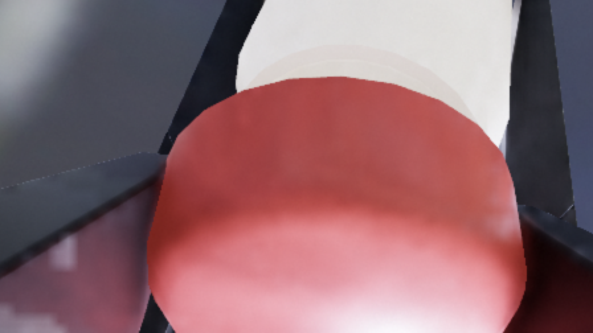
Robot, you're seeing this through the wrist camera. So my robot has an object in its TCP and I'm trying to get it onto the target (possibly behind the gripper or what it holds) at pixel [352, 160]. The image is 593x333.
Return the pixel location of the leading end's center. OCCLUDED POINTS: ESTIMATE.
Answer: x=334, y=202
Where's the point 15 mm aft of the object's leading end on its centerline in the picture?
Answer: x=329, y=312
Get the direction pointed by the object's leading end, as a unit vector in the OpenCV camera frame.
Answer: [0.08, -0.70, 0.71]
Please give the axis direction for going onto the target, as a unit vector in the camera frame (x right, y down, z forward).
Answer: [0.22, -0.51, 0.83]
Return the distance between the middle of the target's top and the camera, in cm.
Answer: 10.7 cm
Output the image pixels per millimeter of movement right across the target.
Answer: 7.7
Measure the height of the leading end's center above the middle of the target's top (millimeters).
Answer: 9.2 mm
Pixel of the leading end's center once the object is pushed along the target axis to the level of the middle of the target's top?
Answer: x=346, y=158
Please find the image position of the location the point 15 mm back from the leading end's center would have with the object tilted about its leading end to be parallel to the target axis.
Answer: x=310, y=290
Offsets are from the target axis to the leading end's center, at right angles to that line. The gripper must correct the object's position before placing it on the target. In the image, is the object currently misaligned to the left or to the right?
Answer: To the left
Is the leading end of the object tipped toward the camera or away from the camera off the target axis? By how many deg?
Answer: Toward, 11°
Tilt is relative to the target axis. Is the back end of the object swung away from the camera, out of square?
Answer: Yes
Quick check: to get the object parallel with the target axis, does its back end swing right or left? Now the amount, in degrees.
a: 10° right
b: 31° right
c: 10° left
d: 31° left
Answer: c
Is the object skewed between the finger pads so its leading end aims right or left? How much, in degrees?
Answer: Left, 1°
